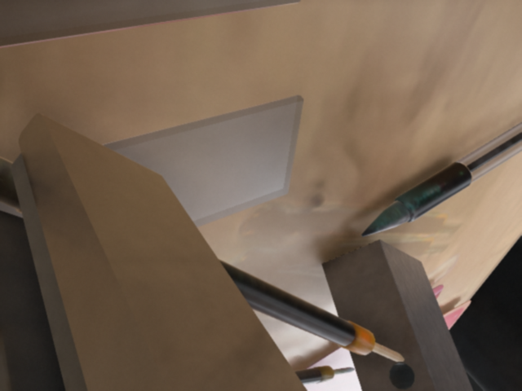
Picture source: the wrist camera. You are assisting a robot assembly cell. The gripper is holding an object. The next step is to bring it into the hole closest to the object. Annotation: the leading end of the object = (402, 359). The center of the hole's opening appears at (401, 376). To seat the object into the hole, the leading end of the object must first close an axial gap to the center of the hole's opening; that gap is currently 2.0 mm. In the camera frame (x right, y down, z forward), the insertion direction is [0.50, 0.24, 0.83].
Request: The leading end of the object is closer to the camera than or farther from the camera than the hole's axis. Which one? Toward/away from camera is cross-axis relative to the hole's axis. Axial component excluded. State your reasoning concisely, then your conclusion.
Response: Leading end at (402, 359), hole at (401, 376)
Gap along the axis ≈ 2.0 mm
Pushed straight in, it lands at (404, 359)
Its miss has a component of 5.7 px closer to the camera
Scale that way ≈ 3.67 px/mm
Offset = 5.7 / 3.67 = 1.6 mm
Final answer: Closer

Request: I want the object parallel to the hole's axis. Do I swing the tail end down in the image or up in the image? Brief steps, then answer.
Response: Leading end at (402, 359)
50 mm back along its center line: (294, 310)
If it were straight, that would be at (326, 364)
The difference has a component of 57.9 px up in the image
At about 5.29 px/mm, that's 57.9 / 5.29 = 10.9 mm
Its tail end leans asin(10.9 / 50) = 13° that way, so its leading end points down in the image
Final answer: Down

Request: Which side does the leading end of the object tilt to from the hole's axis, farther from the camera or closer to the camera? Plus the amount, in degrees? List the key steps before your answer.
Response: Leading end at (402, 359)
50 mm back along its center line: (294, 310)
If it were straight, that would be at (326, 364)
The difference has a component of 29.4 px farther from the camera
At about 4.65 px/mm, that's 29.4 / 4.65 = 6.3 mm
Its tail end leans asin(6.3 / 50) = 7° that way, so its leading end points closer to the camera
Final answer: 7° closer
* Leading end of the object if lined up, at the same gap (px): (399, 376)
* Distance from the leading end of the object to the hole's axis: 4.4 mm
